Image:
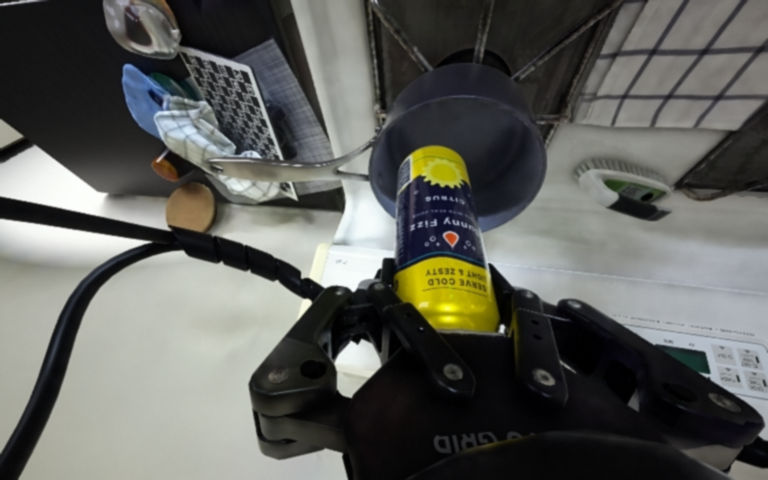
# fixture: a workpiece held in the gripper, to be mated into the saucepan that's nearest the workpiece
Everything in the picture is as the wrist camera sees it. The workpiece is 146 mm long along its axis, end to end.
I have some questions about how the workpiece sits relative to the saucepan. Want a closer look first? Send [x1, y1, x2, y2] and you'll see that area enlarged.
[200, 0, 650, 450]
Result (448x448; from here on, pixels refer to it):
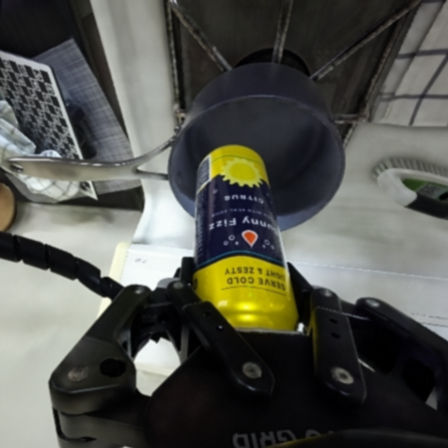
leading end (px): (229, 169)
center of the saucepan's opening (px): (247, 183)
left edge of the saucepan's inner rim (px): (170, 180)
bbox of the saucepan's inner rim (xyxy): [170, 100, 340, 233]
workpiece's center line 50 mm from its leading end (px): (233, 211)
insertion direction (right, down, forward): [0.20, -0.79, 0.58]
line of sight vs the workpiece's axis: 37°
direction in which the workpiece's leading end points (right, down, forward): [0.06, -0.80, 0.60]
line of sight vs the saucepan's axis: 40°
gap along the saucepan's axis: 20.6 mm
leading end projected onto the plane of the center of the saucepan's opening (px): (231, 155)
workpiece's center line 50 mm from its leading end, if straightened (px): (224, 211)
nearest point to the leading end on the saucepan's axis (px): (246, 197)
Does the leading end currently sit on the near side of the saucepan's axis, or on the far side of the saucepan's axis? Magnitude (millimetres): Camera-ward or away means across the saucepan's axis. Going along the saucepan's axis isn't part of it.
near side, 31.4 mm
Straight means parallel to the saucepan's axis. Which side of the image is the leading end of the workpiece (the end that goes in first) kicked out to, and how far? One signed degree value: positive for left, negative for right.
8°
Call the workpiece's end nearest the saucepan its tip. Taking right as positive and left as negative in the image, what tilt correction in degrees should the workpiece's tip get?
8°
